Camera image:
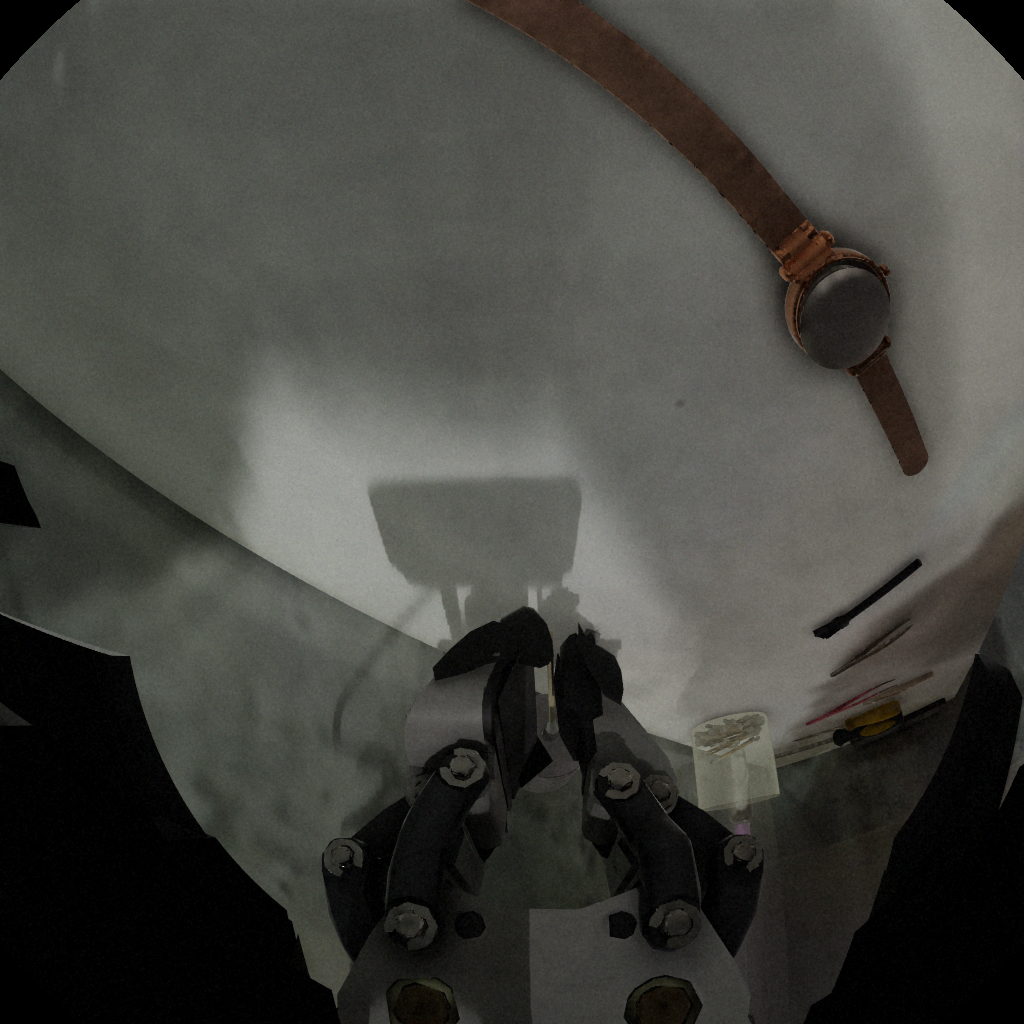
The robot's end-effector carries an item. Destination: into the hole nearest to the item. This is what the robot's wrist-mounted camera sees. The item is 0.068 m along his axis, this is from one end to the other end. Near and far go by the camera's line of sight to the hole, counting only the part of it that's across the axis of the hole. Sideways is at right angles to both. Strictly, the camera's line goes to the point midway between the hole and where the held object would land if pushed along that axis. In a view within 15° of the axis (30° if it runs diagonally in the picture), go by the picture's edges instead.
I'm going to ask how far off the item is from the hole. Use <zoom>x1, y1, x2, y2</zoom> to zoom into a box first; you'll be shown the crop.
<zoom>500, 690, 600, 790</zoom>
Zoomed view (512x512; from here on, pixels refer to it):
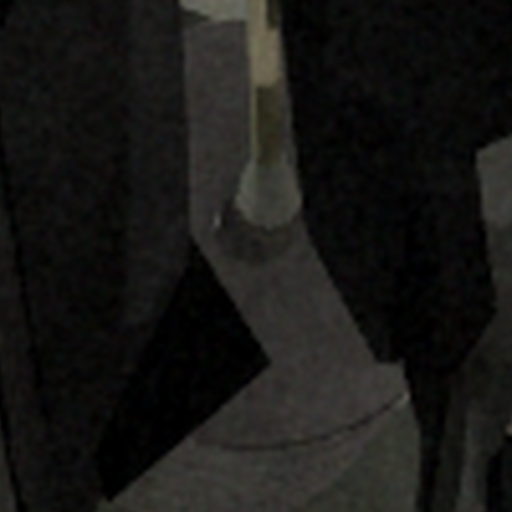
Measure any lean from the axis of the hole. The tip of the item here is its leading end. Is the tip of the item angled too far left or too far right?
Too far right
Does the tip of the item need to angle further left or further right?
Further left
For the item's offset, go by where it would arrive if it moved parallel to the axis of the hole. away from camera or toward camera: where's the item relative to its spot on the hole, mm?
toward camera, 4.8 mm
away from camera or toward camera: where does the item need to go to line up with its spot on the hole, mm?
away from camera, 4.8 mm
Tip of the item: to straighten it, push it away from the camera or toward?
Away
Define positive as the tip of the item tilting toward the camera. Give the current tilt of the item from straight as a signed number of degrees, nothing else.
7
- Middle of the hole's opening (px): [253, 227]
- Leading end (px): [269, 226]
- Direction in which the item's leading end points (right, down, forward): [0.08, 0.79, 0.61]
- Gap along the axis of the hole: 18.8 mm
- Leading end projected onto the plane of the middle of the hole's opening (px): [247, 281]
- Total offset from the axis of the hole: 4.9 mm
